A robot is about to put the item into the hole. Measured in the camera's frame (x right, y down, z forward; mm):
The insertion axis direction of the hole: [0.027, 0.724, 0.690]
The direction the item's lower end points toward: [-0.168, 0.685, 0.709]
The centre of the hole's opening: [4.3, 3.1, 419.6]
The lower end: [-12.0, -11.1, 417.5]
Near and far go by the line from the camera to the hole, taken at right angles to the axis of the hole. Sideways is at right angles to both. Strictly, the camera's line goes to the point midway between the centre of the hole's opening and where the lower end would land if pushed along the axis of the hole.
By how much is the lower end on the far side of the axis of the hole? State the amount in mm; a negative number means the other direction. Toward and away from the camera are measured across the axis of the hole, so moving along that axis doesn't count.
9
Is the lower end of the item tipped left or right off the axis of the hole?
Left
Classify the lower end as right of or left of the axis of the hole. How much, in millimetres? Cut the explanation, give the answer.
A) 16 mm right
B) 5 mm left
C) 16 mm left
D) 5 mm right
C
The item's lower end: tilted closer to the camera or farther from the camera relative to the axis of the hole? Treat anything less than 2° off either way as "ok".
Farther
